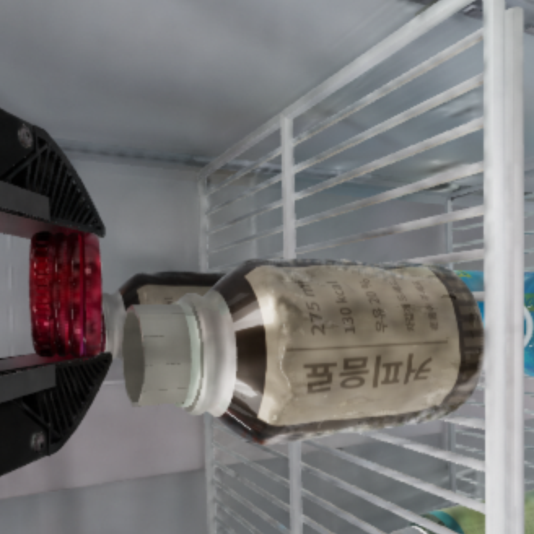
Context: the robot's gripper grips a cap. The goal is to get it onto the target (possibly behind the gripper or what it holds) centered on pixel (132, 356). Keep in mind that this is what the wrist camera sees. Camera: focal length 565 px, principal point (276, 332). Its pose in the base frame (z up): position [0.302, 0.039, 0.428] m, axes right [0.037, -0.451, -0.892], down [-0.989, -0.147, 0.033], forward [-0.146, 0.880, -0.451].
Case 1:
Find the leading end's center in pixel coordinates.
(99, 295)

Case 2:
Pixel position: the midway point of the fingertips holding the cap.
(72, 295)

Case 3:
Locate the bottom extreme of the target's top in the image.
(134, 408)

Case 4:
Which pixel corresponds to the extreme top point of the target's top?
(130, 304)

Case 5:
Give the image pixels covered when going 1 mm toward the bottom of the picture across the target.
3.1

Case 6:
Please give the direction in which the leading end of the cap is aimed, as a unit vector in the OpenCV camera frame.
[0.94, -0.02, 0.35]

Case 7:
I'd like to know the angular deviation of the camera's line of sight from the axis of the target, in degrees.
78°

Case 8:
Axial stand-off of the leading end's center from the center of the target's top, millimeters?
9.5 mm

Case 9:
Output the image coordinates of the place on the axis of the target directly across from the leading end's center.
(101, 358)

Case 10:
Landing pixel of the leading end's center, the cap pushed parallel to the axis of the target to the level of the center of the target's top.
(130, 295)

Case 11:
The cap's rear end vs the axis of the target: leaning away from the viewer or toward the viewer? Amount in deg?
Away, 6°

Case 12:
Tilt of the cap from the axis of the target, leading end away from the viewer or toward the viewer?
Toward

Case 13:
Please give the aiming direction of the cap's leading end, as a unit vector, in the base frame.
[0.00, -0.11, -0.99]

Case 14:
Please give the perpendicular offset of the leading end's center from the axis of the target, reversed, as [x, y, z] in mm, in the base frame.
[-19.6, -2.4, 0.0]

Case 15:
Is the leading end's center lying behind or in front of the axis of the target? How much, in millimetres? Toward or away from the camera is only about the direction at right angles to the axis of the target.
Hard to tell from this view: somewhere between 3.0 mm in front and 7.0 mm behind. A closer look or another angle would help.

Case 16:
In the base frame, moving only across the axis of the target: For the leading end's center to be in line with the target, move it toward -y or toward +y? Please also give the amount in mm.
-y, 2.4 mm
